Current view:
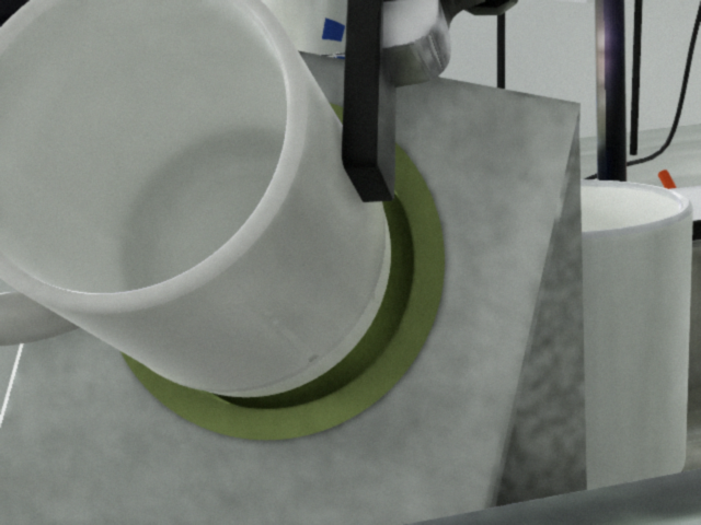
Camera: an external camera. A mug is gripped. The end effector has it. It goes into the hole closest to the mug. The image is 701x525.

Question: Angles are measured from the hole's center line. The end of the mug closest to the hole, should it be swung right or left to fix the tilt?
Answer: It should be swung left.
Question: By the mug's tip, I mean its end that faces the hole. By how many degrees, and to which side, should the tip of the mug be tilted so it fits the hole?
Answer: 4° to the left
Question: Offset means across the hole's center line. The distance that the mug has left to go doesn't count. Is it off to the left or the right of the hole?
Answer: left
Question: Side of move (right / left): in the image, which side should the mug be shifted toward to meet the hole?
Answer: Right
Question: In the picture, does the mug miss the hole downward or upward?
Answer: It misses downward in the picture.
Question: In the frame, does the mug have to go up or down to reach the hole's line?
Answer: It has to go up in the frame.
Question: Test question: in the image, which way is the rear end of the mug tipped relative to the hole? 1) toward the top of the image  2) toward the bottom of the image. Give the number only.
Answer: 1
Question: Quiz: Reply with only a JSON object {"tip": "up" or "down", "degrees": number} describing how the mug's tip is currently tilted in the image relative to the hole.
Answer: {"tip": "down", "degrees": 7}
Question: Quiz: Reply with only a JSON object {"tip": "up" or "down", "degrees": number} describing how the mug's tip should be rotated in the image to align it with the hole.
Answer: {"tip": "up", "degrees": 7}
